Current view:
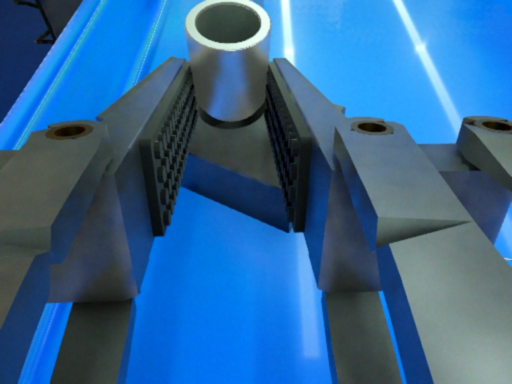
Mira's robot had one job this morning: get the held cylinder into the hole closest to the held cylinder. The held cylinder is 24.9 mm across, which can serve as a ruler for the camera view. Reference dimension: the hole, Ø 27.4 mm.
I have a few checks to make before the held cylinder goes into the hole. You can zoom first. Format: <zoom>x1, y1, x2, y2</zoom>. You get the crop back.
<zoom>120, 0, 370, 250</zoom>
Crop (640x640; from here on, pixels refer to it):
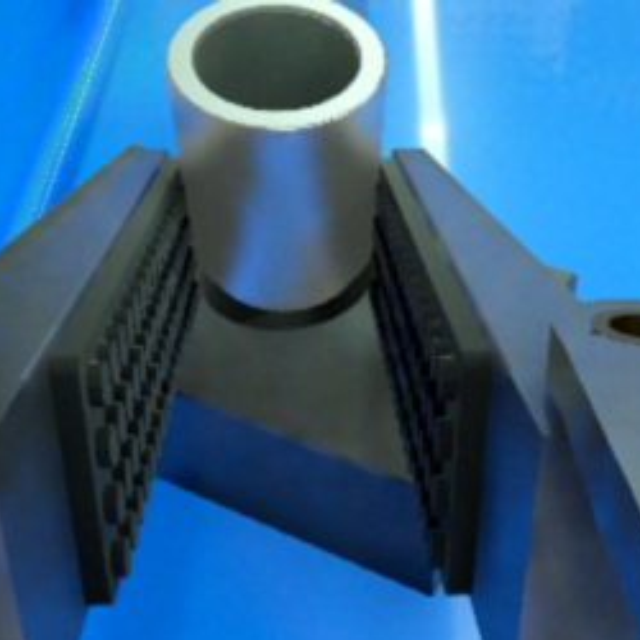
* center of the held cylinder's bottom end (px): (283, 255)
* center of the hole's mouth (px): (286, 271)
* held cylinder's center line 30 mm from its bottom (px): (277, 63)
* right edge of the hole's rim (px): (372, 263)
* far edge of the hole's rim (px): (280, 220)
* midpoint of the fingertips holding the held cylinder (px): (283, 236)
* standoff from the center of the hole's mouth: 11.8 mm
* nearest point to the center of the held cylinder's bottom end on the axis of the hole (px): (278, 207)
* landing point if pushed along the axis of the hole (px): (291, 320)
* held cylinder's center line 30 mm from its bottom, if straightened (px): (259, 42)

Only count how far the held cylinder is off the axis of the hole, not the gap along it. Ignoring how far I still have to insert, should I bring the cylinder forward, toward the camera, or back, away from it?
I should bring it back.

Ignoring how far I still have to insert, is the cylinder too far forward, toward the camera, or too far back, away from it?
It's too far forward.

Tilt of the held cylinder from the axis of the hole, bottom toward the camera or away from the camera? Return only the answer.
away

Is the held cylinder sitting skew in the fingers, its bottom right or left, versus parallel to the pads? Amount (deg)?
0 deg

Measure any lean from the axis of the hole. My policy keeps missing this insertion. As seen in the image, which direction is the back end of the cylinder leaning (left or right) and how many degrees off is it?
Right, 3 degrees

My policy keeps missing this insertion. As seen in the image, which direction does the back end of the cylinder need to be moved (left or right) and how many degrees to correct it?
Left, 3 degrees
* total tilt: 9 deg
